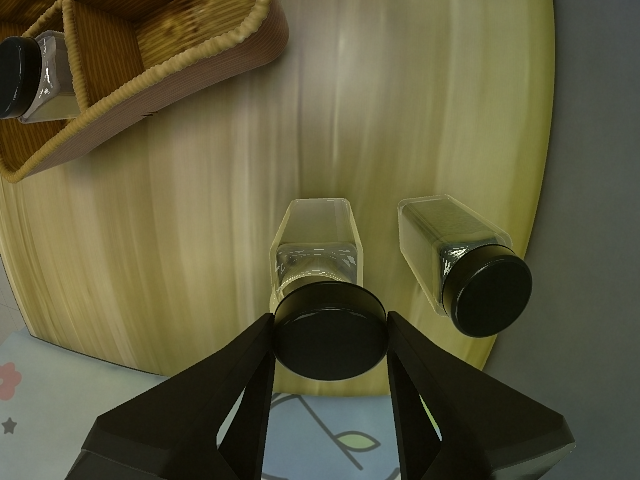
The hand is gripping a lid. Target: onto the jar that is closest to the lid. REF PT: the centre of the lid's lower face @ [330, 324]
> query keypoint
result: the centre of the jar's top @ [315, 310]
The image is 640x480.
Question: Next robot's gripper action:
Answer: Swing the lid's back end 8 degrees toward the camera, pivoting on its leading end. Move the lid 0.006 m left and 0.002 m toward the camera. Then push it straight on.
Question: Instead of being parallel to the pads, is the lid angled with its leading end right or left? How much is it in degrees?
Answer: Left, 1 degree
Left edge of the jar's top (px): [268, 309]
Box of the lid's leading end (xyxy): [273, 280, 386, 358]
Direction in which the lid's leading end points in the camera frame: [0.01, -0.50, 0.87]
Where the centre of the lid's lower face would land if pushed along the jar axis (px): [329, 315]
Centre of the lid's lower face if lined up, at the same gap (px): [315, 319]
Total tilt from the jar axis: 8 degrees
